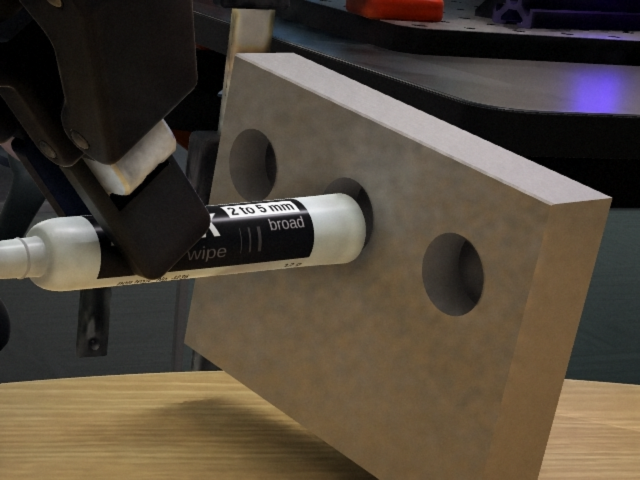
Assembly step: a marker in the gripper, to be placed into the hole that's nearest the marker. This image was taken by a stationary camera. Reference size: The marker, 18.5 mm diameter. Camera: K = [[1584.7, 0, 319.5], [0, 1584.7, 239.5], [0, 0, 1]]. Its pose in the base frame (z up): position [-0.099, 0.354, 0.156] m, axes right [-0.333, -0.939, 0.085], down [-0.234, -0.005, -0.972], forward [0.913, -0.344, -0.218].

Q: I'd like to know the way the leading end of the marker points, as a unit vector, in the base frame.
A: [0.37, -0.93, -0.01]

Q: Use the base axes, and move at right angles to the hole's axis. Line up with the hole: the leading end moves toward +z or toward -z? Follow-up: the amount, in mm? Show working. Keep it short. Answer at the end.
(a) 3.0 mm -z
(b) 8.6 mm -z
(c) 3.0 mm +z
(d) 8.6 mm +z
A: Move toward the bottom of the picture ≈ -2.9 mm, along [-0.26, -0.11, -0.96]
Move away from the viewer ≈ -0.6 mm, along [0.89, 0.37, -0.28]
z: -2.9 × -0.96 + -0.6 × -0.28 = 3.0 mm
=> c

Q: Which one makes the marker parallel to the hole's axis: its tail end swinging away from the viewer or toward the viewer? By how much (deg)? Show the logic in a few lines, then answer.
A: If it were straight, the marker would be seen about 47° from end-on
It's seen about 48° from end-on
Its tail end leans 48 - 47 = 1° away from the viewer, so its leading end points toward the viewer
=> toward, 1°

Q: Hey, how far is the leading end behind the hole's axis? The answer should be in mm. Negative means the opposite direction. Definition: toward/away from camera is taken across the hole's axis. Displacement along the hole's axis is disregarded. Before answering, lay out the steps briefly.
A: Leading end at [342, 228], hole at [345, 216]
Gap along the axis ≈ 1.0 mm
Pushed straight in, it lands at [345, 227]
Its miss has a component of 1.6 px away from the viewer
Scale that way ≈ 2.59 px/mm
Offset = 1.6 / 2.59 = 0.6 mm
=> 0.6

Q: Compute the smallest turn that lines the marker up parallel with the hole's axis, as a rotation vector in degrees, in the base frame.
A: [-1, 0, 1]

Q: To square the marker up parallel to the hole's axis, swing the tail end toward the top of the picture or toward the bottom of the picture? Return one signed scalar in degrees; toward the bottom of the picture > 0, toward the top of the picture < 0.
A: 1
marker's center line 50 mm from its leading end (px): [190, 242]
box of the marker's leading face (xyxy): [319, 193, 366, 263]
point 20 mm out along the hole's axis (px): [288, 222]
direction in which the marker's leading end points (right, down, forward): [0.75, -0.07, 0.66]
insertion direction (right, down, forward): [0.74, -0.08, 0.67]
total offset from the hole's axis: 3.0 mm
